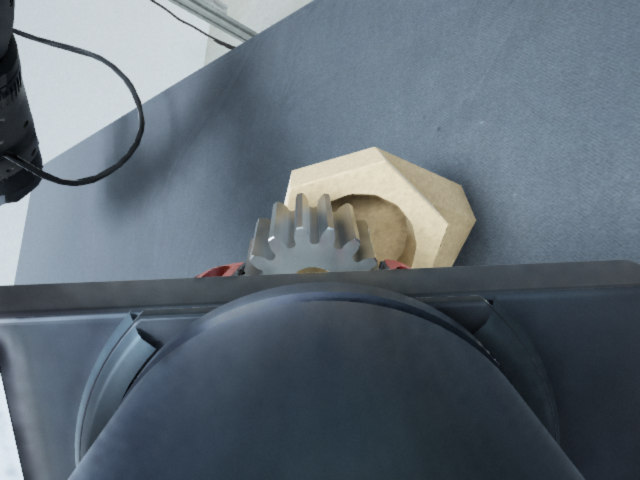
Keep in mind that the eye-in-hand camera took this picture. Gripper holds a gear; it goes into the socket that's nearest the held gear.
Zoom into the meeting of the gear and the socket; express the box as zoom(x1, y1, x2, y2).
zoom(90, 70, 450, 430)
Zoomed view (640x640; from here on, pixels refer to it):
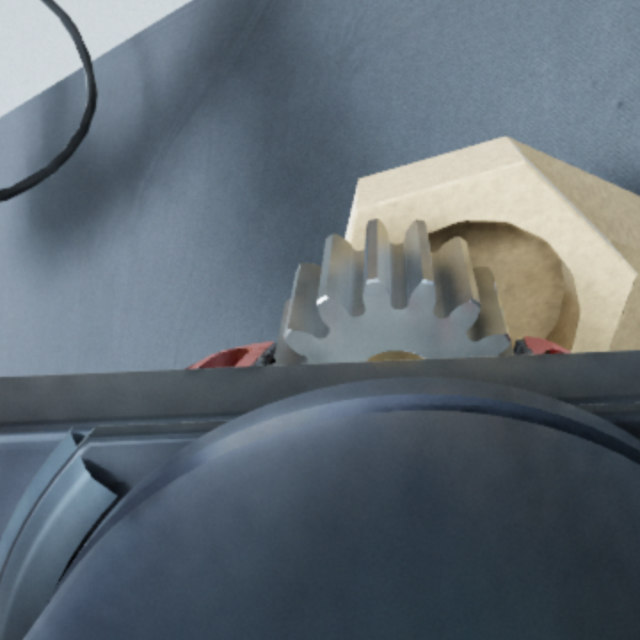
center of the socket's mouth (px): [476, 319]
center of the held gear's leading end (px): [393, 316]
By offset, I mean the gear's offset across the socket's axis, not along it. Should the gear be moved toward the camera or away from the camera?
away from the camera
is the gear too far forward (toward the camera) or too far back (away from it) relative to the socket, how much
too far forward, 7.2 mm
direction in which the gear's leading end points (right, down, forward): [-0.03, -0.48, 0.88]
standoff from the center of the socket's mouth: 7.9 mm
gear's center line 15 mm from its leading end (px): [394, 357]
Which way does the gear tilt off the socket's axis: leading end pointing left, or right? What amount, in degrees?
right, 1°
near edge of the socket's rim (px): [462, 221]
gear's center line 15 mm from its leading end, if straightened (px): [394, 348]
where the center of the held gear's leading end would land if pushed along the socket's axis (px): [392, 301]
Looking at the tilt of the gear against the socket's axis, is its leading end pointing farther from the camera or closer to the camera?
closer
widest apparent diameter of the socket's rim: 206 px
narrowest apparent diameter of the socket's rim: 188 px
